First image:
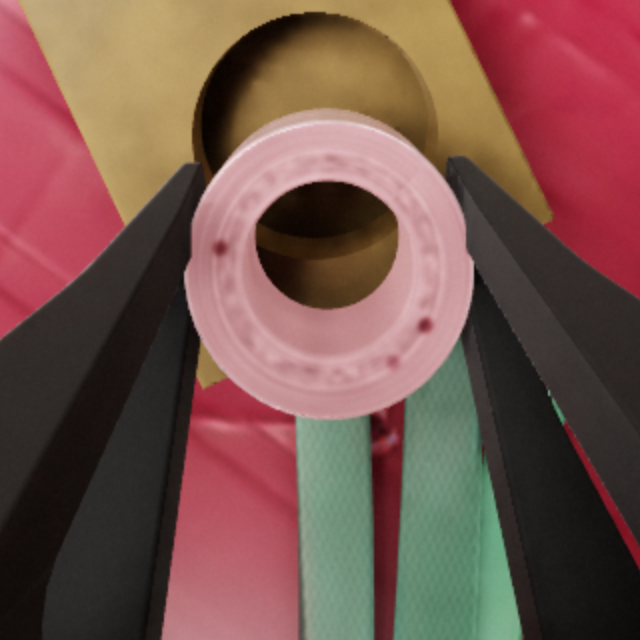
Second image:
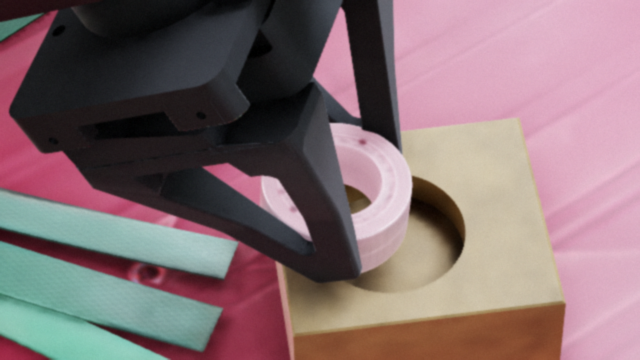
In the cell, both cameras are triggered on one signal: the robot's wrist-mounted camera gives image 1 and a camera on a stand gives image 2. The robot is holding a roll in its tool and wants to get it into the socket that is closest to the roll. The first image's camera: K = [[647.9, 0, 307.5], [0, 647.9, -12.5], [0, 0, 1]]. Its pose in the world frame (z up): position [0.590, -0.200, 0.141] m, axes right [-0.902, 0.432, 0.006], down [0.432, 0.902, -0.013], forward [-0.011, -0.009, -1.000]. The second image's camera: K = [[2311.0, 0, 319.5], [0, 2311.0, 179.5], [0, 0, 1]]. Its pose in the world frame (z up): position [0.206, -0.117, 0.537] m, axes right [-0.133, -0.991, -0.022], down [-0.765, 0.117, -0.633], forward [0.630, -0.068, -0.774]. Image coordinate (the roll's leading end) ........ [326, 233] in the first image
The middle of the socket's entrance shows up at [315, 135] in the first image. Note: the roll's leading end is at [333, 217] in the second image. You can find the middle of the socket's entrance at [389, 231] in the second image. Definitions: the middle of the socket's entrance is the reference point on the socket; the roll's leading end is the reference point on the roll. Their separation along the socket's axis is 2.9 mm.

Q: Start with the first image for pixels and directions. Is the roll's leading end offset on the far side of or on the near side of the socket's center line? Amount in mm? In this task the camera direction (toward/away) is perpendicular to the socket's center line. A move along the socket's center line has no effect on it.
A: 15.8 mm to the far side

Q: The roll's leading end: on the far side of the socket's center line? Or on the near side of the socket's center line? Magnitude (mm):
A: 15.8 mm to the far side

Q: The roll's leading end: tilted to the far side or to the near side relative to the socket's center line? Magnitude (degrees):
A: 4 deg to the far side

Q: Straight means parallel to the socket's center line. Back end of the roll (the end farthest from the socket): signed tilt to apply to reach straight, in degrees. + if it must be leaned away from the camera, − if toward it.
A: 4°

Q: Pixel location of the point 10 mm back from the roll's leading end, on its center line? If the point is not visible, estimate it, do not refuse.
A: [327, 252]

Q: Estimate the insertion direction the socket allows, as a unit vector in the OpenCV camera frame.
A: [-0.01, 0.01, 1.00]

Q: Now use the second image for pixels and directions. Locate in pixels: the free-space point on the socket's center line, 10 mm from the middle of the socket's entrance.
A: [389, 209]

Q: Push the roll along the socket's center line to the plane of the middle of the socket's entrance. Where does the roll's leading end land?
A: [333, 223]

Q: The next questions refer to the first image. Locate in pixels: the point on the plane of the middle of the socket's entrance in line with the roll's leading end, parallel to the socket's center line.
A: [326, 227]

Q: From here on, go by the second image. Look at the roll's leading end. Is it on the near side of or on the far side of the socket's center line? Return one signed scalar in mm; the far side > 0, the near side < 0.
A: 3.0

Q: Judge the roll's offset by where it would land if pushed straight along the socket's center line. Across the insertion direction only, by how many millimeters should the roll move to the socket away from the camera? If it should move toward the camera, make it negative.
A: -3.0 mm
